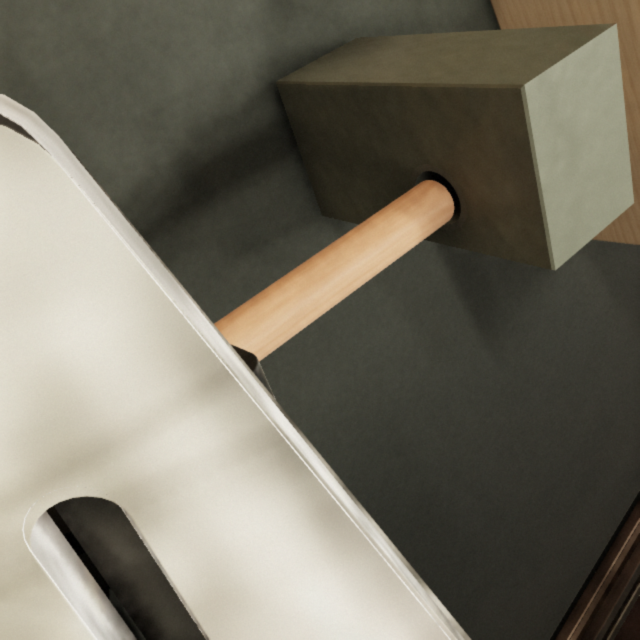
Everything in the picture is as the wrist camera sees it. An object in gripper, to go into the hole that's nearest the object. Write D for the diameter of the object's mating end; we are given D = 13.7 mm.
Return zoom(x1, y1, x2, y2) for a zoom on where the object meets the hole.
zoom(210, 160, 460, 410)
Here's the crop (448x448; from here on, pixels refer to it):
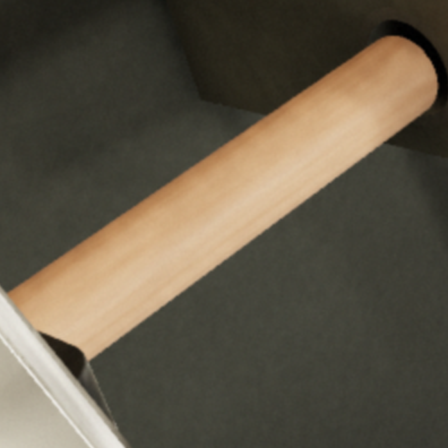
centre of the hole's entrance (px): (407, 68)
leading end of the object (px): (408, 70)
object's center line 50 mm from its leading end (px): (187, 228)
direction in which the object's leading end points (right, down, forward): [0.71, -0.53, 0.47]
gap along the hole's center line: 2.0 mm
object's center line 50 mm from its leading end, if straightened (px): (179, 234)
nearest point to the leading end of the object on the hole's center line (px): (399, 74)
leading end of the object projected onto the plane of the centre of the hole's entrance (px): (417, 64)
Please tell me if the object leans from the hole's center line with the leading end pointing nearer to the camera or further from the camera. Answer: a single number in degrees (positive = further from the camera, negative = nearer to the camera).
3
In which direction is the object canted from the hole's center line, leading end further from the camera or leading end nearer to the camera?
further
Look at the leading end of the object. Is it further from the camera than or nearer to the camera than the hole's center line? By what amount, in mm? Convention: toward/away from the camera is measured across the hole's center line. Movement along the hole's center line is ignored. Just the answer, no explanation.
nearer, 2.6 mm
